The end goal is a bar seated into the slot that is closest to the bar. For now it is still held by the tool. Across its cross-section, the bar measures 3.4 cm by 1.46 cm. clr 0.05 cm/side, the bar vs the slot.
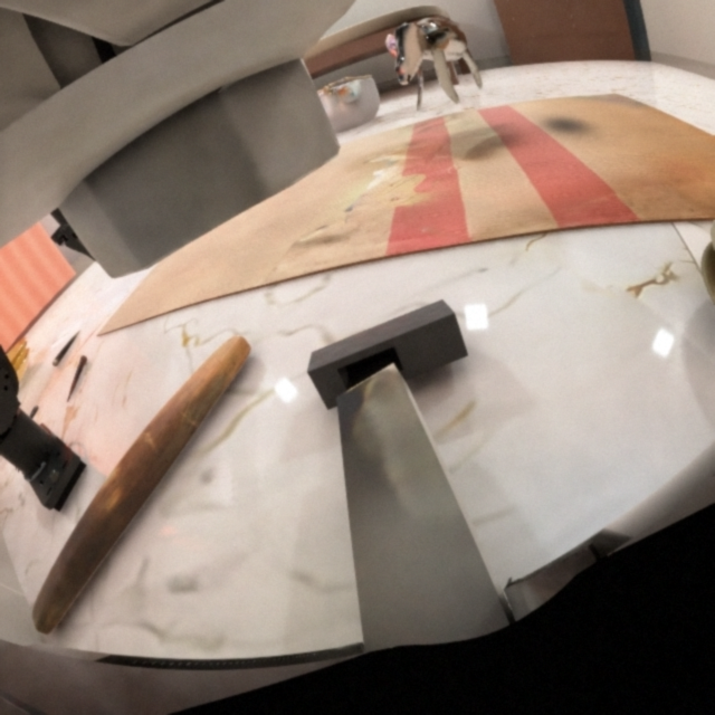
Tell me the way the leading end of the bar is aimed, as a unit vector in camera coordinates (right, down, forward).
[-0.10, -0.38, 0.92]
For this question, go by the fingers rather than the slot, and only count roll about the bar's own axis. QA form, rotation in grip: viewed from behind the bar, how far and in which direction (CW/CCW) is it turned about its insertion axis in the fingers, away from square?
8° CCW
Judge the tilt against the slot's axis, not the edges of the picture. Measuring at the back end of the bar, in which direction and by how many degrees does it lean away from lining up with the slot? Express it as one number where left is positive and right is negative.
-5°
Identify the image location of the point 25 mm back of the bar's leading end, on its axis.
(379, 415)
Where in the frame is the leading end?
(371, 390)
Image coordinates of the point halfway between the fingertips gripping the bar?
(442, 637)
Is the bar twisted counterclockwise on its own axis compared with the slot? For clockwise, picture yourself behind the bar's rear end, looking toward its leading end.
Yes
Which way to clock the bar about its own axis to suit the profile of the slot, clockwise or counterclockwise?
Clockwise
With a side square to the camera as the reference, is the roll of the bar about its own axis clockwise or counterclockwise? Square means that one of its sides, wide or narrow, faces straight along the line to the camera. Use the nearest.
Counterclockwise
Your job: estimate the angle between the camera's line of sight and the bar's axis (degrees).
29
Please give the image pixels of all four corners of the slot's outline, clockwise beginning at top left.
(336, 369), (394, 346), (403, 369), (347, 391)
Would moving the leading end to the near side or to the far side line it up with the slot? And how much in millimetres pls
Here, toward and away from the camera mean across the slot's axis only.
0.3 mm to the near side
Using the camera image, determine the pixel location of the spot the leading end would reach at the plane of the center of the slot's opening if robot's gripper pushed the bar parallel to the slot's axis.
(369, 370)
